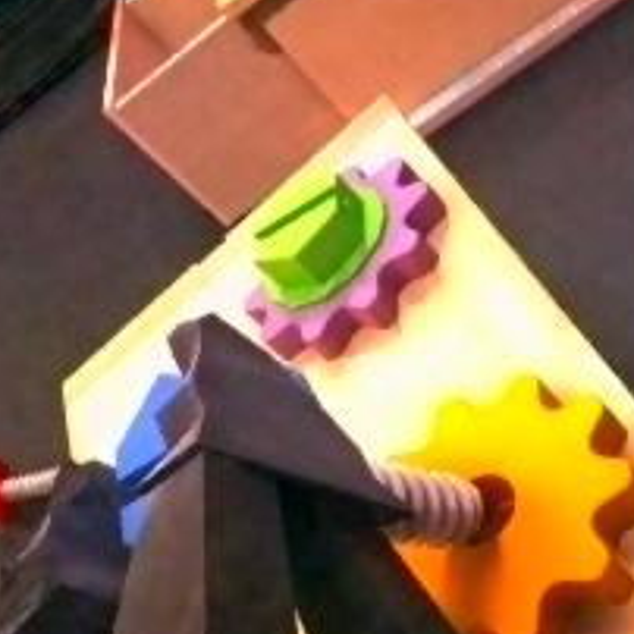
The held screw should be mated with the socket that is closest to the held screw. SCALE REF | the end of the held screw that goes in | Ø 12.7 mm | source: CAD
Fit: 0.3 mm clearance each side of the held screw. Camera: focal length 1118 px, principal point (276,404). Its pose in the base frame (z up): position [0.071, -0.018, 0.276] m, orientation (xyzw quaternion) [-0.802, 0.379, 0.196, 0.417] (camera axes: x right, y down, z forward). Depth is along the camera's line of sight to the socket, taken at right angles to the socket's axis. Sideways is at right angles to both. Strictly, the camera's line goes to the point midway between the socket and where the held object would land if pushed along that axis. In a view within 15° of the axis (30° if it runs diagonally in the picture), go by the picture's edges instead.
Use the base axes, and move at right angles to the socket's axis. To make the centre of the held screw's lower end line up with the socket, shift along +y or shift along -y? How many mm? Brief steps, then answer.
Move down in the image ≈ -2.4 mm, along [-1.00, 0.05, 0.00]
Move farther from the camera ≈ 0.6 mm, along [0.05, 1.00, 0.00]
y: -2.4 × 0.05 + 0.6 × 1.0 = 0.5 mm
Answer: 0.5 mm +y
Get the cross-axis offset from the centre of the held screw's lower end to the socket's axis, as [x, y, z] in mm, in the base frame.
[2.4, 0.4, 0.0]
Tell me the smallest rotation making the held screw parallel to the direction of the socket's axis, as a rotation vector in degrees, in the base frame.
[-7, 20, 0]
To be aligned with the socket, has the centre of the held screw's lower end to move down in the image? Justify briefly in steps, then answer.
Leading end at (459,511), socket at (479,509)
Gap along the axis ≈ 3.9 mm
Pushed straight in, it lands at (471,521)
Its miss has a component of 14.2 px down in the image
Scale that way ≈ 5.98 px/mm
Offset = 14.2 / 5.98 = 2.4 mm
Answer: No
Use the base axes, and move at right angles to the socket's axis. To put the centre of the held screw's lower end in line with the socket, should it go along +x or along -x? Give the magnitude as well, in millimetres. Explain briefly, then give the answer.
Move down in the image ≈ -2.4 mm, along [-1.00, 0.05, 0.00]
Move farther from the camera ≈ 0.6 mm, along [0.05, 1.00, 0.00]
x: -2.4 × -1.0 + 0.6 × 0.05 = 2.4 mm
Answer: 2.4 mm +x
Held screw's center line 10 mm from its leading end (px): (418,504)
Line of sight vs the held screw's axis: 40°
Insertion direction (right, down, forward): [0.63, 0.52, 0.58]
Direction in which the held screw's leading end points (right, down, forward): [0.75, 0.17, 0.64]
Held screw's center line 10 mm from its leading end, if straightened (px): (425,481)
